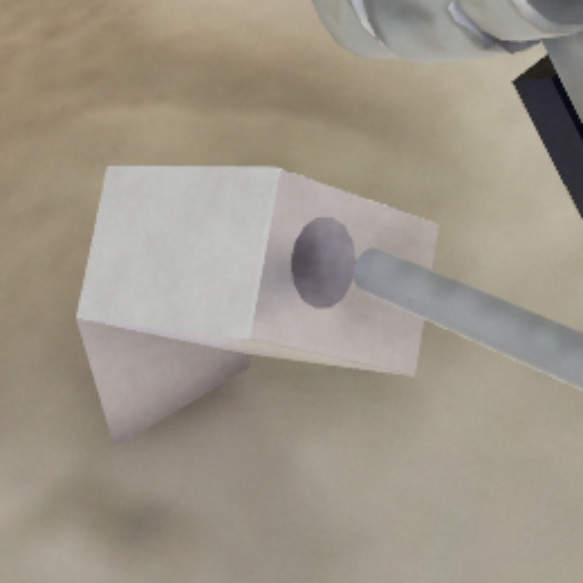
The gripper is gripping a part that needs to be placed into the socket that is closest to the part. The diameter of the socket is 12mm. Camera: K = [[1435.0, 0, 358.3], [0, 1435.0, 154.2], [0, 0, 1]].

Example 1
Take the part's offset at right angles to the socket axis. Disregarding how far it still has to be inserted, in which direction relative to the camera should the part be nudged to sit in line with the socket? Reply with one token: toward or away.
toward

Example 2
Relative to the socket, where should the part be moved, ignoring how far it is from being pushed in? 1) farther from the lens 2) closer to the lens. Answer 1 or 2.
2

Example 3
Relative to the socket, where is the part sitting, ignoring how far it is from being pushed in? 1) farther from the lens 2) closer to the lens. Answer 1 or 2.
1

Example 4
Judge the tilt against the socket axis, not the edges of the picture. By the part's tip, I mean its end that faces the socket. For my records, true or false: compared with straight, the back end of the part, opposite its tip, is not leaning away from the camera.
True

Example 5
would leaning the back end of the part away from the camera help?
yes

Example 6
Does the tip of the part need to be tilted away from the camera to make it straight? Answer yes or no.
no

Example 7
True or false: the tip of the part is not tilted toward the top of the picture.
False
